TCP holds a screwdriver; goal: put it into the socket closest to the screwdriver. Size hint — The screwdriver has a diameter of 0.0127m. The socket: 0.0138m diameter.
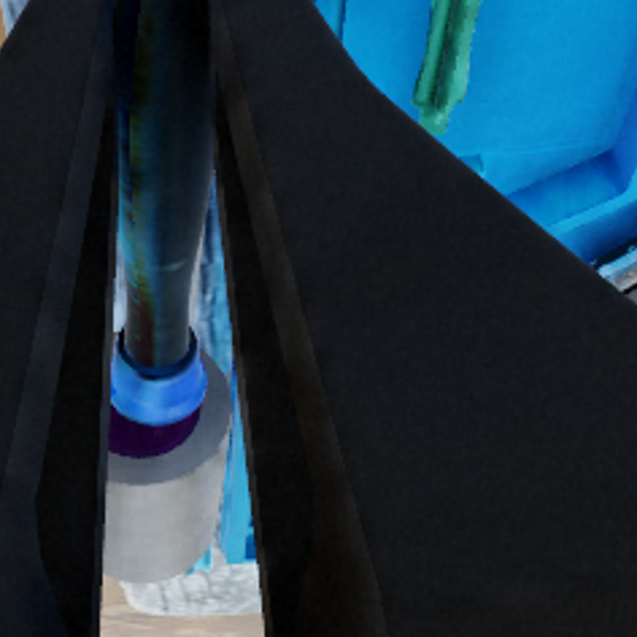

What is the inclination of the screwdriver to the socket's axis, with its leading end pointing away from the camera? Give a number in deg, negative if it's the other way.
-5

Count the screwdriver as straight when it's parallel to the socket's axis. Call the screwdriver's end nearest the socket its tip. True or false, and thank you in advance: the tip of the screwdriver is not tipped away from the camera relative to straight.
True

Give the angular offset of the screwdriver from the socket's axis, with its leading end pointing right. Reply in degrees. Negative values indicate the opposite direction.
0

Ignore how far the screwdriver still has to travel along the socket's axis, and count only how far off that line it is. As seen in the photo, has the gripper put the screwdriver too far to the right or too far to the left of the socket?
It has put it too far to the right.

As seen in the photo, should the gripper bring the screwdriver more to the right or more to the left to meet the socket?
It should bring it more to the left.

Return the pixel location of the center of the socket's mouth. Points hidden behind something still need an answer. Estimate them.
(139, 405)

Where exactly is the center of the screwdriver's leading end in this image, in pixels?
(155, 386)

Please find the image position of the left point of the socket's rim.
(87, 404)

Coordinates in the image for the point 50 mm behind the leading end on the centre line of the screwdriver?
(160, 167)

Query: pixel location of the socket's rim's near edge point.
(139, 450)

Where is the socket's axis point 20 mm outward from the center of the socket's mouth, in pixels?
(138, 348)

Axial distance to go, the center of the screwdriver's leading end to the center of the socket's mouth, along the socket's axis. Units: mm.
7.6 mm

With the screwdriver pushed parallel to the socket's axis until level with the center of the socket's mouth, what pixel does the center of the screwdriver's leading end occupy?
(155, 406)

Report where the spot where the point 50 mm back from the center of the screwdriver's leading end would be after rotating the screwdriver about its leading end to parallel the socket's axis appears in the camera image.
(157, 201)
